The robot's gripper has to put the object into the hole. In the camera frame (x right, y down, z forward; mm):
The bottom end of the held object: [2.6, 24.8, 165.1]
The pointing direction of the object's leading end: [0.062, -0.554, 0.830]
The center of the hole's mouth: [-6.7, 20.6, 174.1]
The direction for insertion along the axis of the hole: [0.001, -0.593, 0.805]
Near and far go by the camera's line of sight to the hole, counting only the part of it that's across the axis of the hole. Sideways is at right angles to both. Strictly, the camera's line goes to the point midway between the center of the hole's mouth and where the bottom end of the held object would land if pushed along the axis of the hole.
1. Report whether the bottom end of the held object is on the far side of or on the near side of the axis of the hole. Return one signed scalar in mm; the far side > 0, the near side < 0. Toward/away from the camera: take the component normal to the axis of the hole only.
-2
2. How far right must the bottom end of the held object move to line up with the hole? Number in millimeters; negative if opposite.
-9
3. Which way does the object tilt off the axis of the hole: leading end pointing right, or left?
right
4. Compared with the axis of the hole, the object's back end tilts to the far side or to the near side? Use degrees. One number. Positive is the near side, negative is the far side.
2.6
